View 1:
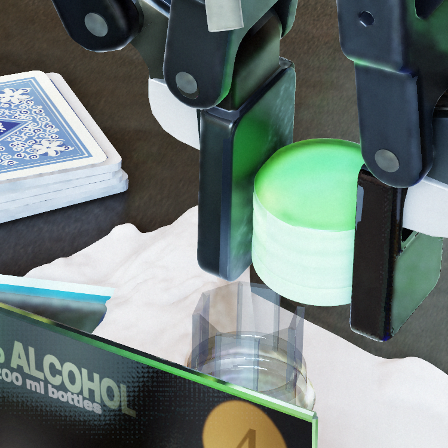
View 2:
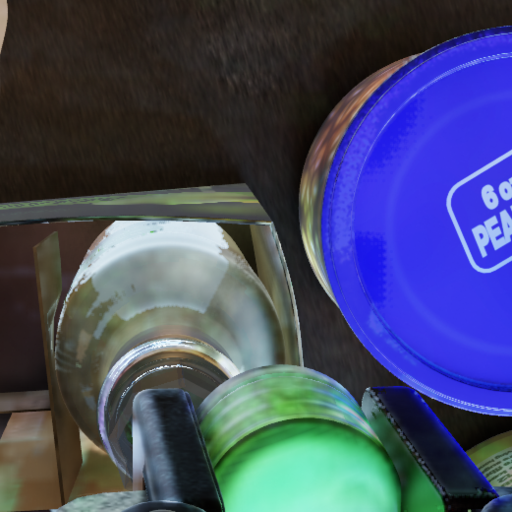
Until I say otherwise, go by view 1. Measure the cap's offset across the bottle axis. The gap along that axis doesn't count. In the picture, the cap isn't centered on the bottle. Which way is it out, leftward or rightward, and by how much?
Rightward, 13.2 mm
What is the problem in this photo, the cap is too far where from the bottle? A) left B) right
B
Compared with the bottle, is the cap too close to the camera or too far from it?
Too close
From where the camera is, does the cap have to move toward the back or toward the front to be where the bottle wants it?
back
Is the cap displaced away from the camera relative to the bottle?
No
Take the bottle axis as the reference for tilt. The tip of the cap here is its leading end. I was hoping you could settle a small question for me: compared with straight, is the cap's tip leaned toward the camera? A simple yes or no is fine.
No
